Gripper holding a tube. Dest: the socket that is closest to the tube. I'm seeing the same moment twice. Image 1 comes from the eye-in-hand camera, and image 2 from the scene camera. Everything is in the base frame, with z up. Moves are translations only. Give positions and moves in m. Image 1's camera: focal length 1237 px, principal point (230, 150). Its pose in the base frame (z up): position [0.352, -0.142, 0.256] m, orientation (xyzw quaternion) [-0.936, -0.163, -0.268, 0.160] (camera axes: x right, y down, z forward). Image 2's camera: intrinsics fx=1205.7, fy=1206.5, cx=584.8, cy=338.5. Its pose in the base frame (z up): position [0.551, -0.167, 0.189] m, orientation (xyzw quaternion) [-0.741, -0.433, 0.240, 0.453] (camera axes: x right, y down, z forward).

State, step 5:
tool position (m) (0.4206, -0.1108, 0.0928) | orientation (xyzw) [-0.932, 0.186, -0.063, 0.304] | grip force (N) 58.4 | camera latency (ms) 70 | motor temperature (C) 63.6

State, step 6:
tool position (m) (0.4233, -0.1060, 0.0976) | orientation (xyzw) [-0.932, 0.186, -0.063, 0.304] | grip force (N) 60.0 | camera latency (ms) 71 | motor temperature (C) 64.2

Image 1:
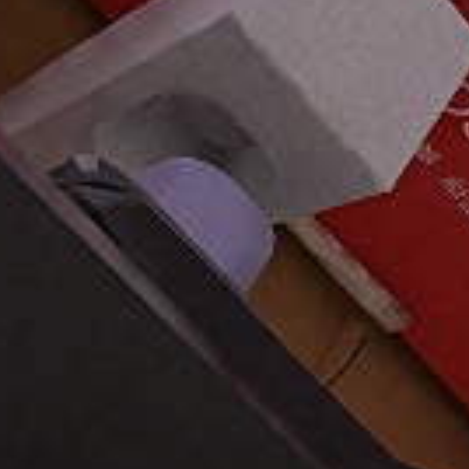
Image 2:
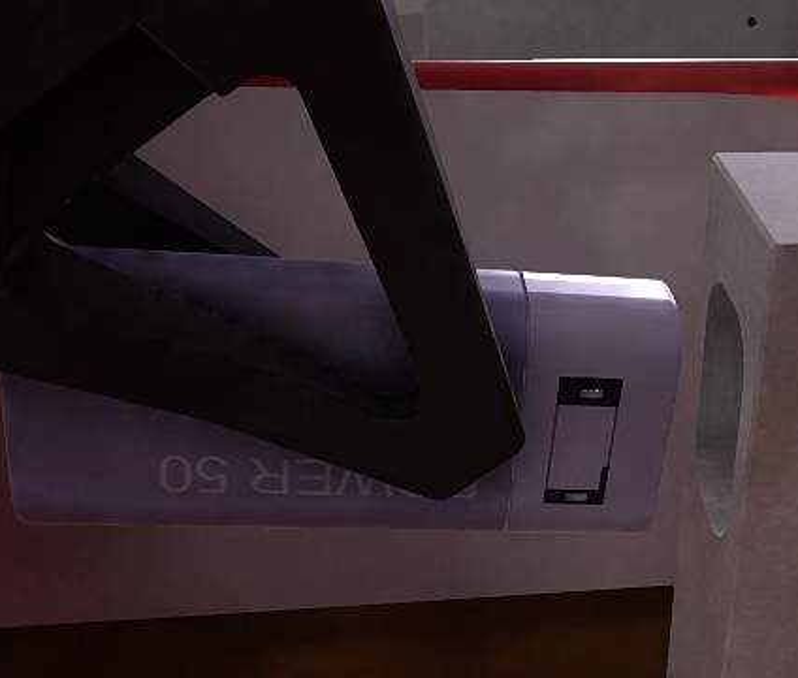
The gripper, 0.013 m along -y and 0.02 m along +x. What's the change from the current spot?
(0.0200, -0.0130, 0.0000)

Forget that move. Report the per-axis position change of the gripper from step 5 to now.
(0.0027, 0.0048, 0.0048)
